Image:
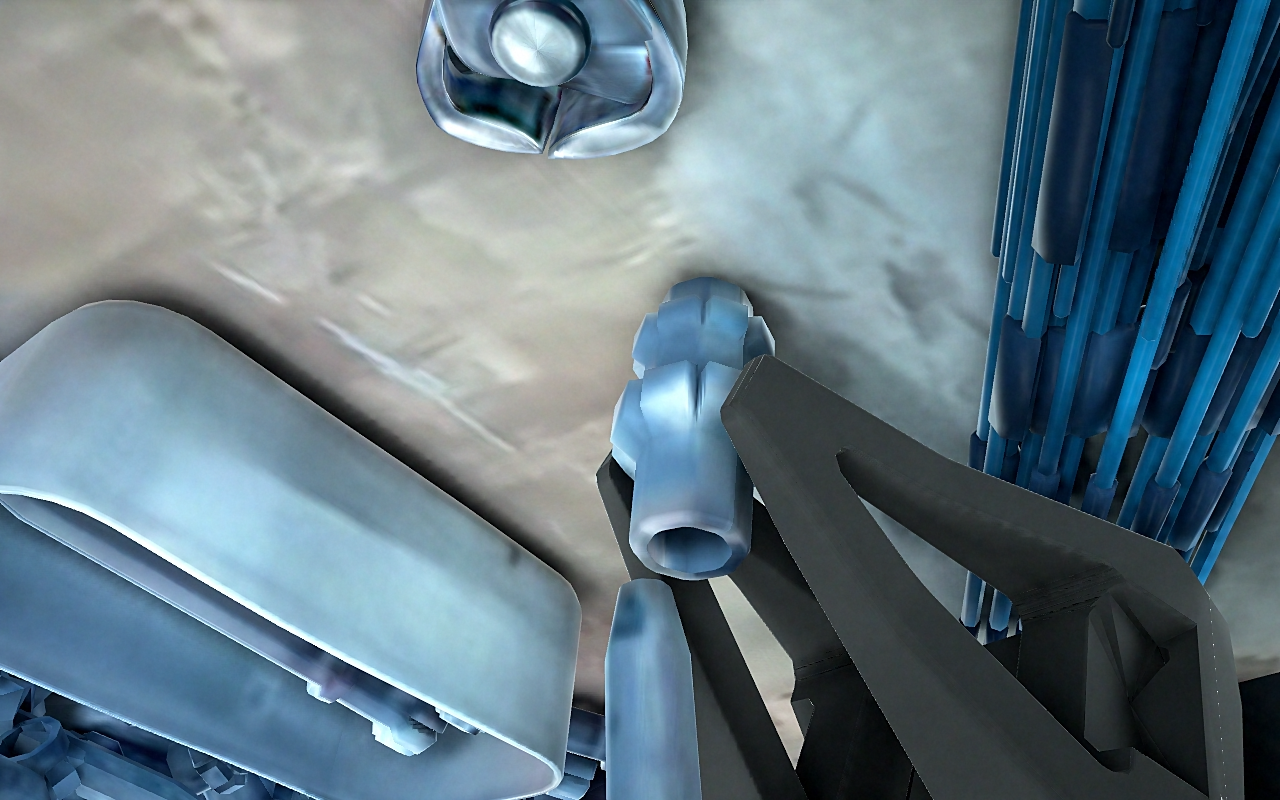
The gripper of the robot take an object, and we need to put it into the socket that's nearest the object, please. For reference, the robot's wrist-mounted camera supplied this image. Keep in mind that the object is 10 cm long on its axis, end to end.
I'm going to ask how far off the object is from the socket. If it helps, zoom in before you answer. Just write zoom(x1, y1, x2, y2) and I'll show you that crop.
zoom(380, 390, 790, 800)
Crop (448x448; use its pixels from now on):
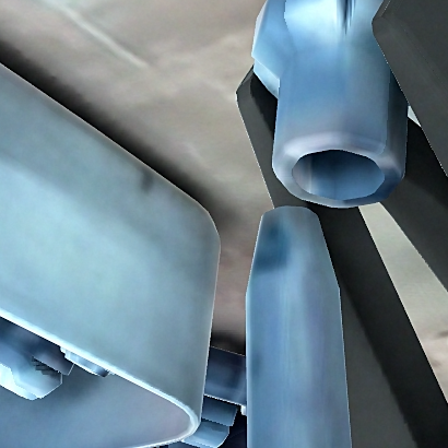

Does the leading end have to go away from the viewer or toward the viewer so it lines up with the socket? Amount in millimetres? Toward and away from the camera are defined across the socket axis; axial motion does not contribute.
toward, 4.9 mm

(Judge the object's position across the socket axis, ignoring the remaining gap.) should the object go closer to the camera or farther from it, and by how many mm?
closer to the camera, 4.9 mm

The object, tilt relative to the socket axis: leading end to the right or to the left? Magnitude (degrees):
left, 7 deg

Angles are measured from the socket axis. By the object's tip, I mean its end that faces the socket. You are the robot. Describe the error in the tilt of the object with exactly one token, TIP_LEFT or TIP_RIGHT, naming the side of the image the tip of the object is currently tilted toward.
TIP_LEFT

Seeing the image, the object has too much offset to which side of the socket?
The left
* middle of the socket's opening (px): [337, 175]
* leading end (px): [289, 220]
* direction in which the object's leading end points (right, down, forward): [-0.04, -0.77, 0.64]
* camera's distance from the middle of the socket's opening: 13.5 cm
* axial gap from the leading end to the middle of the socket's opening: 3.6 mm
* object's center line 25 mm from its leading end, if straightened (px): [269, 437]
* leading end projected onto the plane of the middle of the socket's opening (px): [291, 193]
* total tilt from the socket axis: 7 deg
